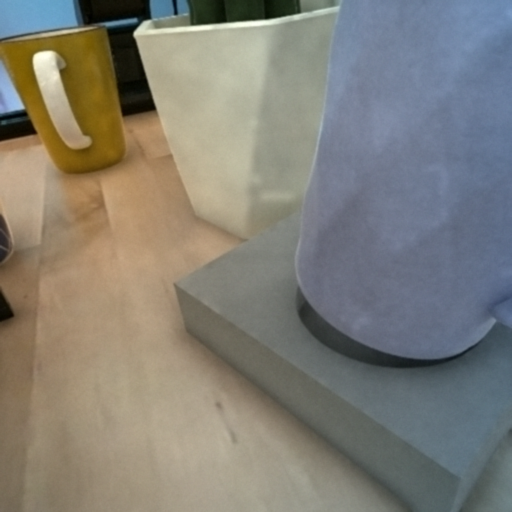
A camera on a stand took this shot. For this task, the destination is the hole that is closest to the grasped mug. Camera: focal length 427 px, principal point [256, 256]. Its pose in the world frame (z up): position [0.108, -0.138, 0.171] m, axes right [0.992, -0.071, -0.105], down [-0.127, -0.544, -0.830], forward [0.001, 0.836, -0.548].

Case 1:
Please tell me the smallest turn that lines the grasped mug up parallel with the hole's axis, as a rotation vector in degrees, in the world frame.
[-3, -15, 0]
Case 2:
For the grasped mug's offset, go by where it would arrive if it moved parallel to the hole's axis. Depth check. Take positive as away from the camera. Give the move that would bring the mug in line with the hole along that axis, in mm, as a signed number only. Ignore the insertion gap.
+6.3
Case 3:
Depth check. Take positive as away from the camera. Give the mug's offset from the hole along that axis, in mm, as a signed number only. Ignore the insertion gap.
-6.3
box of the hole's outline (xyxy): [295, 247, 489, 367]
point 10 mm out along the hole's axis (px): [389, 276]
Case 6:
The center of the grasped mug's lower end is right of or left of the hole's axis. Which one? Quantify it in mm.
left, 0.9 mm
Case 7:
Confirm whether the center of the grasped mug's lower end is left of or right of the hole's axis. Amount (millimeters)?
left, 0.9 mm
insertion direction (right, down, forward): [0.11, 0.83, 0.55]
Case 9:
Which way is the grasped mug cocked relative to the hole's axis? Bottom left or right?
left
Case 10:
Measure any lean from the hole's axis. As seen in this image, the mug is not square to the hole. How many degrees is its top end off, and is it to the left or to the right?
16 degrees, to the right
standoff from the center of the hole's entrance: 9.6 mm
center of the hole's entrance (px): [387, 297]
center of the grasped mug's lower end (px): [385, 287]
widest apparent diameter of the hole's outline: 196 px
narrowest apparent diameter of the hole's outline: 119 px
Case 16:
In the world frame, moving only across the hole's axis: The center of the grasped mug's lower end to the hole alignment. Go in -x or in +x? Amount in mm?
+x, 3.1 mm
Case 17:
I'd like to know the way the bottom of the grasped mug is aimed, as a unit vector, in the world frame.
[-0.27, 0.06, -0.96]
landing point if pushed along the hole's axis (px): [384, 307]
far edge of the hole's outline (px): [391, 247]
